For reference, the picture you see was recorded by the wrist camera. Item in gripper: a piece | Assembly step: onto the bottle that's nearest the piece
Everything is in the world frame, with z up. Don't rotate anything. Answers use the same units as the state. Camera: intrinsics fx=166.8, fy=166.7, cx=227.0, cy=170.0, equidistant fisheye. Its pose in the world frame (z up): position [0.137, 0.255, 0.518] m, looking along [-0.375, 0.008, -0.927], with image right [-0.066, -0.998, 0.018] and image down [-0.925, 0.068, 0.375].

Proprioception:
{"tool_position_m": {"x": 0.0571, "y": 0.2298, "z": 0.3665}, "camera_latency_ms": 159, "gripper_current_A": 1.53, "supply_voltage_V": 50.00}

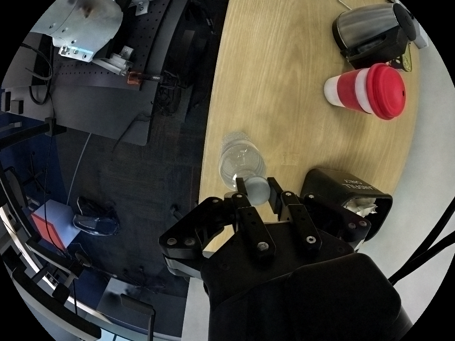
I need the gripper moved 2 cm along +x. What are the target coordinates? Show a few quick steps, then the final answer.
Now at {"x": 0.0571, "y": 0.2298, "z": 0.3665}
Move by {"x": 0.0200, "y": 0.0000, "z": 0.0000}
x: 0.0571 + 0.0200 = 0.0771
y: 0.2298 + 0.0000 = 0.2298
z: 0.3665 + 0.0000 = 0.3665
Final answer: {"x": 0.0771, "y": 0.2298, "z": 0.3665}
